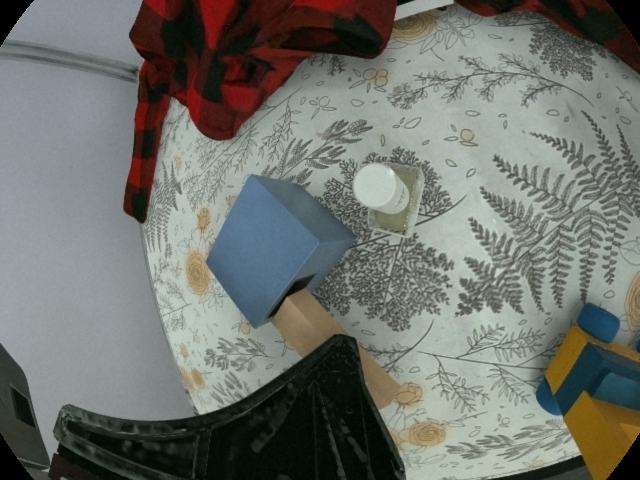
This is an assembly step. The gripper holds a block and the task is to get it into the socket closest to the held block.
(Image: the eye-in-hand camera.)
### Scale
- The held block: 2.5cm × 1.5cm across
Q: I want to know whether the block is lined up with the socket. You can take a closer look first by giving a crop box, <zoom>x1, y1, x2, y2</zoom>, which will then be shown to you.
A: <zoom>190, 230, 390, 430</zoom>
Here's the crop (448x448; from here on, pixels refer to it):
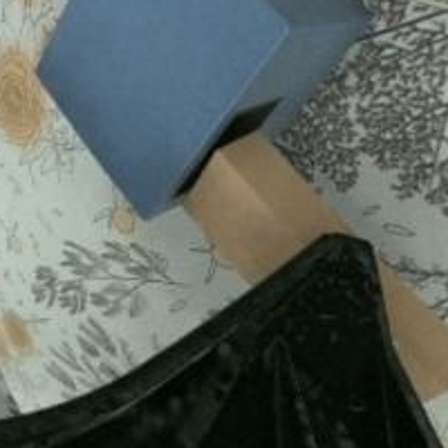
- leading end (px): (218, 168)
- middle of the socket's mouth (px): (226, 149)
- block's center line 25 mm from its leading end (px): (285, 243)
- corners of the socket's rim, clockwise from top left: (235, 116), (279, 101), (220, 175), (174, 195)
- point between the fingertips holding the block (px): (281, 260)
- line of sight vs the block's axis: 75°
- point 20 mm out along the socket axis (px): (280, 208)
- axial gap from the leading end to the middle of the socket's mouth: 2.0 mm
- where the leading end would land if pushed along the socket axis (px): (213, 162)
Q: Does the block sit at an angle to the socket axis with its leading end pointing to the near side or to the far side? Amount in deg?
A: 1° to the far side
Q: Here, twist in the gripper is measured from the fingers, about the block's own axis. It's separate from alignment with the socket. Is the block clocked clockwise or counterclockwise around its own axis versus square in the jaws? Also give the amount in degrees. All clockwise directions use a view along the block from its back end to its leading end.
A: 1° counterclockwise
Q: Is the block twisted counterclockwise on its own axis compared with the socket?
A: yes
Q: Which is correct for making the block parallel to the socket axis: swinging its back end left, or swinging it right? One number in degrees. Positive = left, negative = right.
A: -1
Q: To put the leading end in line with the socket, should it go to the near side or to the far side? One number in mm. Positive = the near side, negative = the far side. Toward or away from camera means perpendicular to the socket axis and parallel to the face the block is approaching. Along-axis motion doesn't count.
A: 1.4
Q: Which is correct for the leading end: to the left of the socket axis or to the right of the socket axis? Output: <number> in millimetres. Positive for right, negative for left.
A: -4.8
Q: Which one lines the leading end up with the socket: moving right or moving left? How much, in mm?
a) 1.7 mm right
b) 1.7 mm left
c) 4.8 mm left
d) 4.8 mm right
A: d
